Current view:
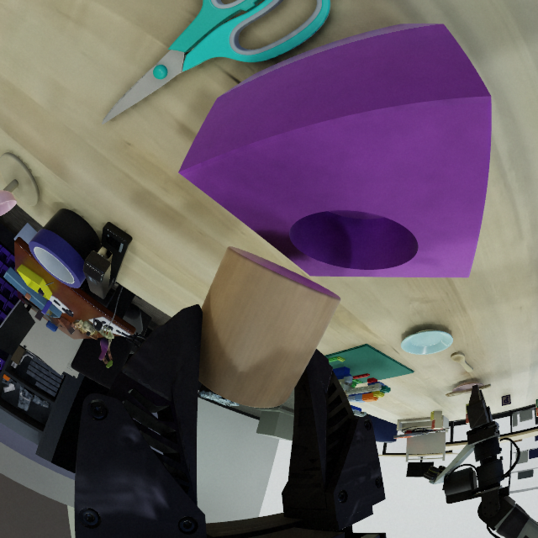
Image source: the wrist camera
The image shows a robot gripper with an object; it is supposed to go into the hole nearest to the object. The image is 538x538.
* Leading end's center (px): (285, 271)
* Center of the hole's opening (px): (353, 246)
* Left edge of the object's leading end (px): (231, 246)
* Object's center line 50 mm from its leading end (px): (243, 360)
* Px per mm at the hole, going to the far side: 0.9
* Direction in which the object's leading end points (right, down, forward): [0.42, -0.91, -0.08]
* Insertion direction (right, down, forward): [0.22, -0.93, 0.30]
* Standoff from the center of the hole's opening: 15.7 mm
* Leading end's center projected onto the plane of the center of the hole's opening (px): (291, 241)
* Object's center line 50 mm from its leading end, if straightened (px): (261, 377)
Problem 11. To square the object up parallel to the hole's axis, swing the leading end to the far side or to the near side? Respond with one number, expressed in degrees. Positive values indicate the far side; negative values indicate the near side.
19.4
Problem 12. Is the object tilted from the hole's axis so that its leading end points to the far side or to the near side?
Near side
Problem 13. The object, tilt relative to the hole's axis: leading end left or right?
Right
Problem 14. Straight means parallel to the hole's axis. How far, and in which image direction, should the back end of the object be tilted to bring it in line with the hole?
15.3° to the right
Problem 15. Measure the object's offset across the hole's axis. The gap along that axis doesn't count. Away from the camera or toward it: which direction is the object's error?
Away from the camera.
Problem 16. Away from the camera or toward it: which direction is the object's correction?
Toward the camera.
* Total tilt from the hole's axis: 24.6°
